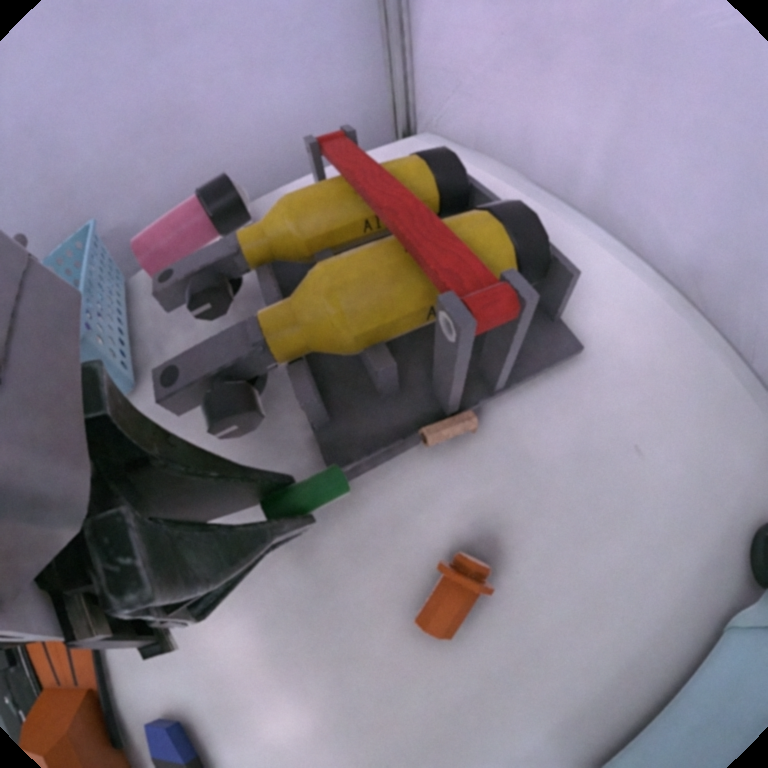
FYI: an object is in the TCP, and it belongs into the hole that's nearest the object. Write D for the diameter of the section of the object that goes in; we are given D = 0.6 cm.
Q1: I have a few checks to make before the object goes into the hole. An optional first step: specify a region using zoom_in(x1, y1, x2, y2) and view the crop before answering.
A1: zoom_in(370, 390, 470, 490)
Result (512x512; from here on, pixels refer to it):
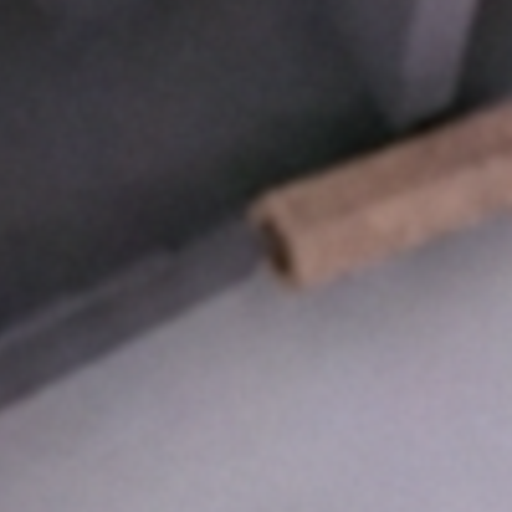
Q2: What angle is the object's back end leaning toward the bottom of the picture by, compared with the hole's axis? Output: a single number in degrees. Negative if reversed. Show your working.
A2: Leading end at (266, 238)
30 mm back along its center line: (31, 364)
If it were straight, that would be at (13, 330)
The difference has a component of 38.3 px toward the bottom of the picture
At about 9.62 px/mm, that's 38.3 / 9.62 = 4.0 mm
Its back end leans asin(4.0 / 30) = 8° that way, so its leading end points toward the top of the picture
So: +8
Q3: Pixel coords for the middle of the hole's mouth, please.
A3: (275, 246)
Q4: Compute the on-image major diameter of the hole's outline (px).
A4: 60
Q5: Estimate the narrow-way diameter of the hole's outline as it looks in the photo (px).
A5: 22
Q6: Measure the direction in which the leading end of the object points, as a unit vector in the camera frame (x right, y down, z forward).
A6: [0.85, -0.38, 0.37]
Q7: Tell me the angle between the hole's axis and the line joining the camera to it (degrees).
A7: 68
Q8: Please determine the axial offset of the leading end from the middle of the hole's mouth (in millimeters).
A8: 1.3
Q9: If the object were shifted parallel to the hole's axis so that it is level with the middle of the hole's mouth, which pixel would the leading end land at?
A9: (277, 234)
